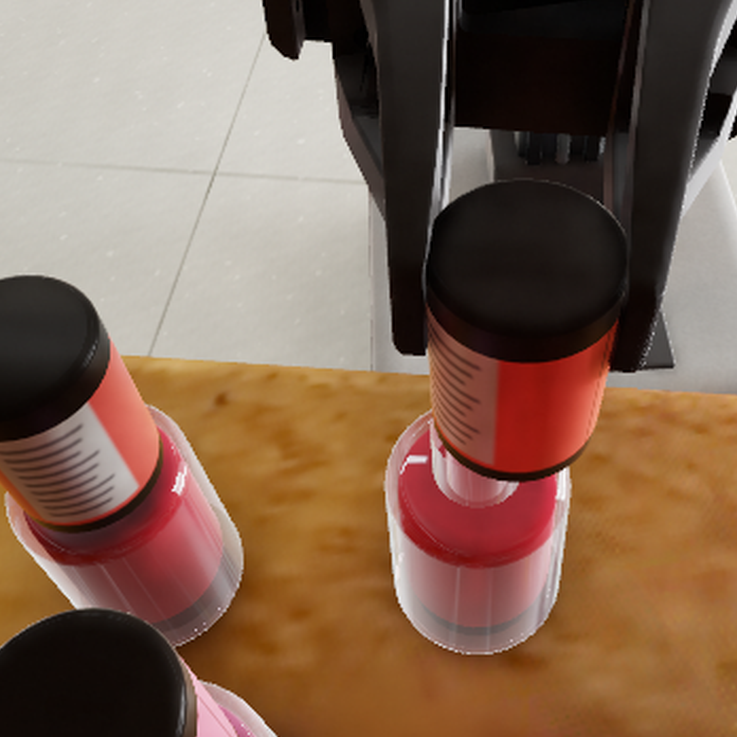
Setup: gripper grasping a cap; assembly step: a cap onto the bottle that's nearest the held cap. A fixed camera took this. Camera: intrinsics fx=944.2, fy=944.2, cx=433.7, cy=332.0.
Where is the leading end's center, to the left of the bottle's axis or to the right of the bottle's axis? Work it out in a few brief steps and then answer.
Leading end at [513, 408], bottle at [478, 427]
Gap along the axis ≈ 5.1 mm
Pushed straight on, it lands at [512, 428]
Its miss has a component of 34.5 px right
Scale that way ≈ 7.35 px/mm
Offset = 34.5 / 7.35 = 4.7 mm
Answer: Right
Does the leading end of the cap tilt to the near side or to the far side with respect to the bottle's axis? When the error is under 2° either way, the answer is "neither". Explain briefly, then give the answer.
If it were straight, the cap would be seen about 32° from end-on
It's seen about 32° from end-on
Its top leans 32 - 32 = 0°
Answer: neither
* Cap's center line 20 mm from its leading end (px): [521, 316]
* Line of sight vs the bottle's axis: 30°
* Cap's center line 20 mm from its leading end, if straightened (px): [520, 317]
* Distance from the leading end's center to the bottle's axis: 4.7 mm
